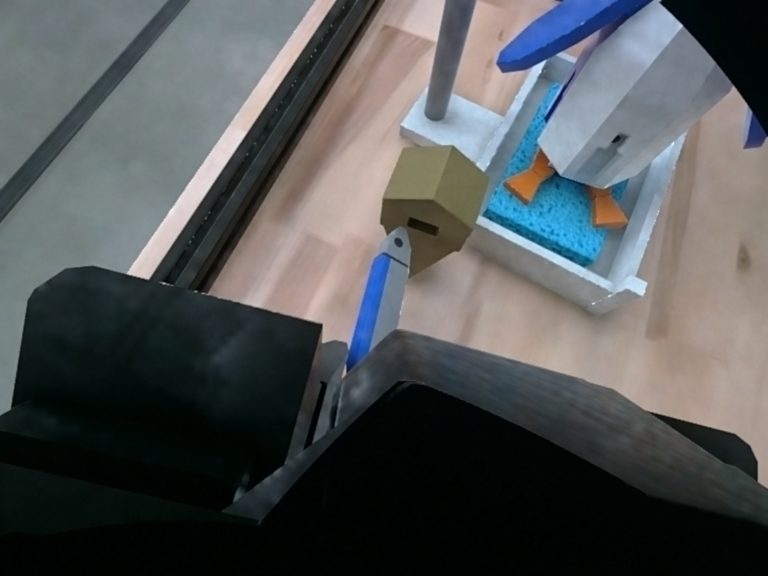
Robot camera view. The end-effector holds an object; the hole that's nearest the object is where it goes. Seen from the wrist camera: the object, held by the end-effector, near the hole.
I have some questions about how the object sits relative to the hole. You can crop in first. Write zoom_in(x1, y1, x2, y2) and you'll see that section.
zoom_in(310, 180, 480, 350)
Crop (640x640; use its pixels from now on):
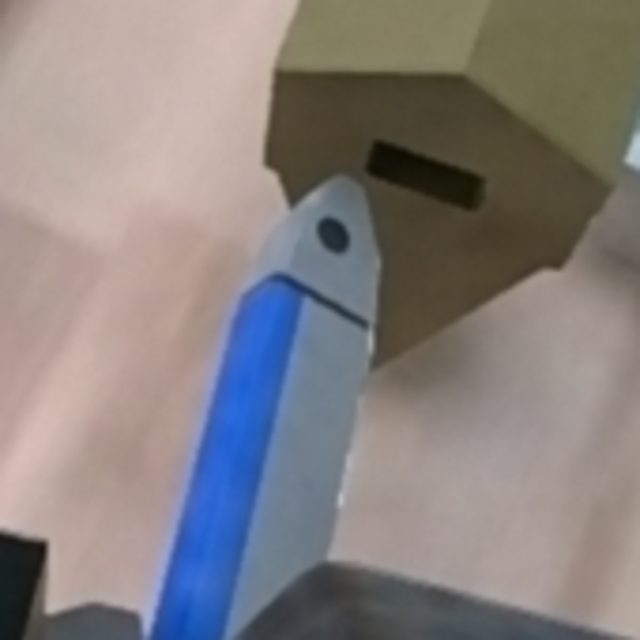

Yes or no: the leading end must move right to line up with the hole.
Yes

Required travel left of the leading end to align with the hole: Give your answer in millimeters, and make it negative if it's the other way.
-8.1

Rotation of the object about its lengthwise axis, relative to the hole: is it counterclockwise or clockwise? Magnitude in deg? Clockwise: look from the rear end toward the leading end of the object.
Clockwise, 27°

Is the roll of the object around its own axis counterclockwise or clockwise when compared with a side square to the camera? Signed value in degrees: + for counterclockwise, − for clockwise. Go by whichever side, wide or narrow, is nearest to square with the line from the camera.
-28

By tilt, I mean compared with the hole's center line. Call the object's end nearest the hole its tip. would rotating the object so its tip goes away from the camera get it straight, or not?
no

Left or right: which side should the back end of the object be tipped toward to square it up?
Left

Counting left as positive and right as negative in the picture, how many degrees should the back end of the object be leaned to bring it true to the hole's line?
7°

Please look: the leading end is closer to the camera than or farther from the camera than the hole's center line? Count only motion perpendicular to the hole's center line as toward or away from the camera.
Closer

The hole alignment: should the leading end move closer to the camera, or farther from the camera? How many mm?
Farther, 1.4 mm

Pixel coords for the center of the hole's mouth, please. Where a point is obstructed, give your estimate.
(426, 176)

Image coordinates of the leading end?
(335, 191)

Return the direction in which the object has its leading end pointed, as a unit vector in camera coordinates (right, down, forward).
[0.20, -0.85, 0.50]

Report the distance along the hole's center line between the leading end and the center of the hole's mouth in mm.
5.9 mm

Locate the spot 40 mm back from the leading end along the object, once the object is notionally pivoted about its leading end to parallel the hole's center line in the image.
(194, 560)

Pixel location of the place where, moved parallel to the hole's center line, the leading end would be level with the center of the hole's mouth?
(354, 142)

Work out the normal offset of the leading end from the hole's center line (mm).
8.2 mm
